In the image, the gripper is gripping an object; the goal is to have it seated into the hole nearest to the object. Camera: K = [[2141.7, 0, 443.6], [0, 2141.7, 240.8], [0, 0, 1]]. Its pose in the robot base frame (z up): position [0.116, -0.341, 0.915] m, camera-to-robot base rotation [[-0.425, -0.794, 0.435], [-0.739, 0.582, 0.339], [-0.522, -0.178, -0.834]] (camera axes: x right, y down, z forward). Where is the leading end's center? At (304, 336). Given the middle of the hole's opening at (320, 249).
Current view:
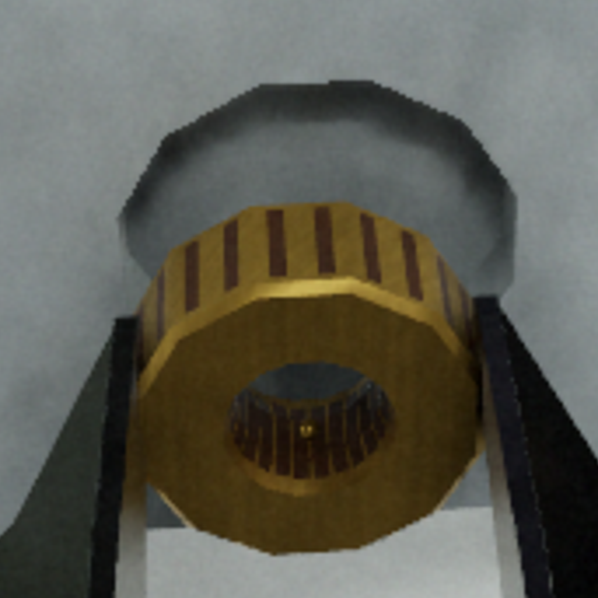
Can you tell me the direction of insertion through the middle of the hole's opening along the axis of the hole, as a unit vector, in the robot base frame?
[0.86, 0.00, -0.51]
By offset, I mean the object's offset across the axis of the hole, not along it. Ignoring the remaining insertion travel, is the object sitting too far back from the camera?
Yes.
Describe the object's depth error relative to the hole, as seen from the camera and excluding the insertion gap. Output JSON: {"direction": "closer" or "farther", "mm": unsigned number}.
{"direction": "farther", "mm": 5}
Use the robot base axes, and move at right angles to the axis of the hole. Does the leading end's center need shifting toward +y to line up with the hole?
No
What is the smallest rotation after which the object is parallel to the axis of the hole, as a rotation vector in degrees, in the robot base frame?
[0, -1, -1]
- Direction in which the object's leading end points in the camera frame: [-0.09, -0.57, 0.81]
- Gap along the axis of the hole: 0.5 cm
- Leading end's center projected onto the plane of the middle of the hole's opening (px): (301, 300)
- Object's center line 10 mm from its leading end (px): (309, 413)
